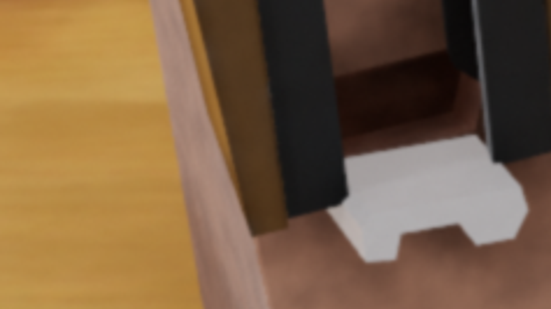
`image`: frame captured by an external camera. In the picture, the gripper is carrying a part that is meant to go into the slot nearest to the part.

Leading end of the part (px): (402, 172)
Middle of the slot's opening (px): (388, 108)
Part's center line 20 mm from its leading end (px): (441, 220)
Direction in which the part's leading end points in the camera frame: [-0.16, -0.25, 0.96]
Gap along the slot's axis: 10.2 mm
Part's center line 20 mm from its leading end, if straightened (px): (437, 206)
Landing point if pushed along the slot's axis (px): (385, 155)
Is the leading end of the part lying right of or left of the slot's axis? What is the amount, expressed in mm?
Left, 0.3 mm
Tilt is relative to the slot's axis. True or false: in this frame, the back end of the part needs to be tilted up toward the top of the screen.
True
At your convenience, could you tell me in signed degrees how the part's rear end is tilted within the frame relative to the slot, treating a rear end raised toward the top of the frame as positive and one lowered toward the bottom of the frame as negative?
-5°
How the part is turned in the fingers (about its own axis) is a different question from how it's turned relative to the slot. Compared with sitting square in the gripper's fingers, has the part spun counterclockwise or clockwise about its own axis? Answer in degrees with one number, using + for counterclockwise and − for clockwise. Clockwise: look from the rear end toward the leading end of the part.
-5
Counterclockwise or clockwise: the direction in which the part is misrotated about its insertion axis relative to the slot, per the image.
clockwise
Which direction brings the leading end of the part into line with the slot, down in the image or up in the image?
Up
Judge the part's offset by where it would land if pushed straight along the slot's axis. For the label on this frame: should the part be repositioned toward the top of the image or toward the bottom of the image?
Top
